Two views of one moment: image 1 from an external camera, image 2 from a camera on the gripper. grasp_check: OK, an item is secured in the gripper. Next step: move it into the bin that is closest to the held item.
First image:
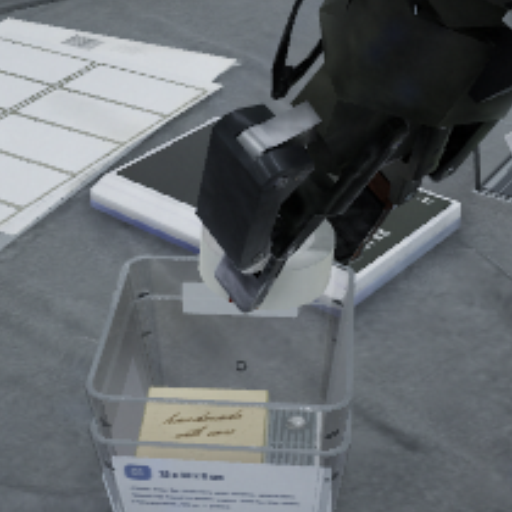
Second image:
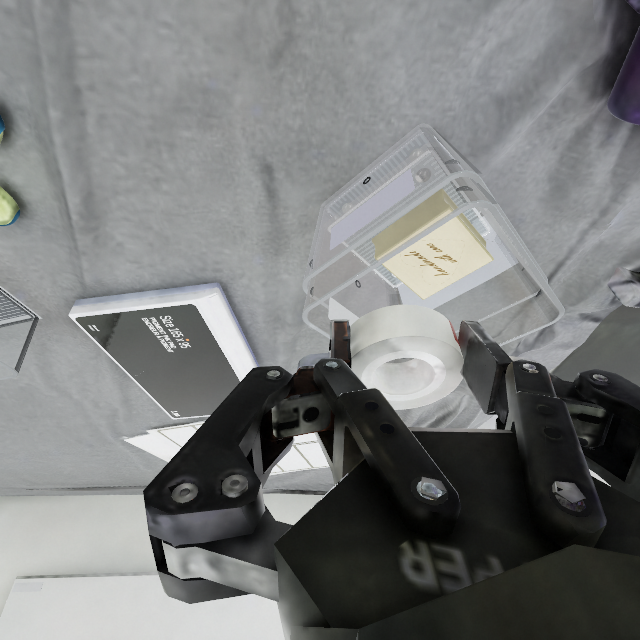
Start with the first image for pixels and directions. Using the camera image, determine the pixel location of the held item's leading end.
(264, 270)

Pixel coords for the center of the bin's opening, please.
(228, 324)

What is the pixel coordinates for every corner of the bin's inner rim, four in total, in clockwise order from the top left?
(131, 257), (349, 265), (345, 406), (88, 394)

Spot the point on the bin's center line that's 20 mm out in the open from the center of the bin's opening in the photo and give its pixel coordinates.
(227, 283)

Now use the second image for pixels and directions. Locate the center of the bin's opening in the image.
(434, 316)

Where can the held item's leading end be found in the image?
(397, 344)

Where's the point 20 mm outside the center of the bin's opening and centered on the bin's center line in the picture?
(443, 349)

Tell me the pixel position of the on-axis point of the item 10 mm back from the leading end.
(400, 361)

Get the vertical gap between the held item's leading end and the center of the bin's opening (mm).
16.1

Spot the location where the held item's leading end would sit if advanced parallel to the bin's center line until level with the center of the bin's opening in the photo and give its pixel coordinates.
(392, 318)

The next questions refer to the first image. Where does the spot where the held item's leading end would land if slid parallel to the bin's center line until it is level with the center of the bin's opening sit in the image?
(264, 303)

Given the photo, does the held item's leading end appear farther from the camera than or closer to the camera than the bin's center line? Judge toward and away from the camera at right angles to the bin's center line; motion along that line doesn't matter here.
farther

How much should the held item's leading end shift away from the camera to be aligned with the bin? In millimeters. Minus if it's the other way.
-14.6

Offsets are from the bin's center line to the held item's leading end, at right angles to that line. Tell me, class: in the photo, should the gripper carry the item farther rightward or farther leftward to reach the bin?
It should carry it farther leftward.

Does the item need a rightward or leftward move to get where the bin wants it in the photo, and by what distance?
Leftward, 15.0 mm

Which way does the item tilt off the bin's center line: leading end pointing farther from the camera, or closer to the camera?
farther

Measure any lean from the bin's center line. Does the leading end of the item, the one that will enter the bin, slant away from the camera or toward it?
away

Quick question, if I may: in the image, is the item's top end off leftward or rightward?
It is off 5° rightward.

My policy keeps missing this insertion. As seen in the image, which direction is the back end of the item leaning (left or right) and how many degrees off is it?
Right, 5 degrees
